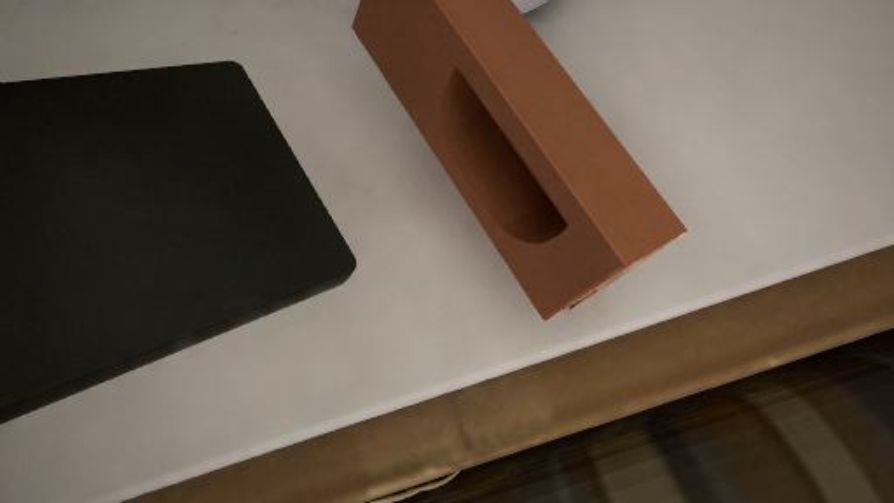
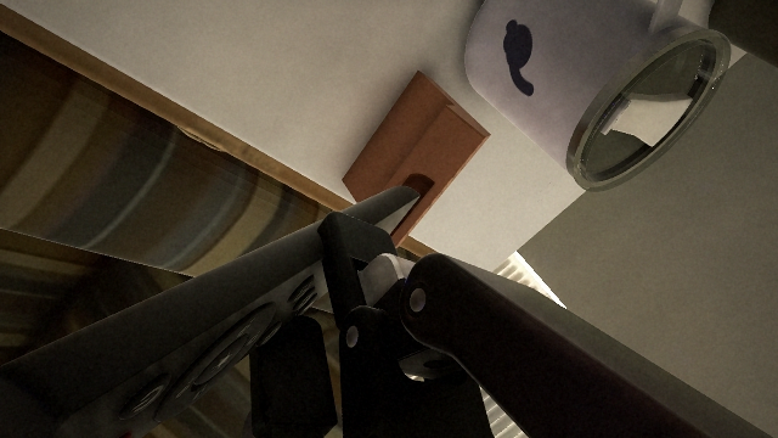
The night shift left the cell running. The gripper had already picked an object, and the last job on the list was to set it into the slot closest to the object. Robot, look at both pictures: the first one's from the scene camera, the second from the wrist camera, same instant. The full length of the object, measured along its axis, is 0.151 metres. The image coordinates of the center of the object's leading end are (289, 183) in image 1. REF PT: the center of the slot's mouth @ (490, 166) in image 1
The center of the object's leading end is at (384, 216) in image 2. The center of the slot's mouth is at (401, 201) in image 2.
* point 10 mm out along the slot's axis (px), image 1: (454, 177)
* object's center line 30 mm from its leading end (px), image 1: (55, 243)
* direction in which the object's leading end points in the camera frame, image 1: [0.75, -0.32, 0.59]
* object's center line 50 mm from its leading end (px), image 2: (332, 248)
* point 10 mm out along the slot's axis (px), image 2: (395, 205)
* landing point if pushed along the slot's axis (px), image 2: (412, 198)
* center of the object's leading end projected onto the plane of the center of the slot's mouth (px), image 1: (485, 136)
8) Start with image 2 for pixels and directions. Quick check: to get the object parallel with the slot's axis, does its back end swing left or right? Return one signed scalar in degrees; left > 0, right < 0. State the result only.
-1
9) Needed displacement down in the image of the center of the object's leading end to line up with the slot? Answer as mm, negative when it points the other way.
2.0
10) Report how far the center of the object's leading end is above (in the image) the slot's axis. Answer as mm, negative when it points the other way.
2.0
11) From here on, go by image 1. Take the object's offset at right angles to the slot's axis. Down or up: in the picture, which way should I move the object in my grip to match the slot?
down
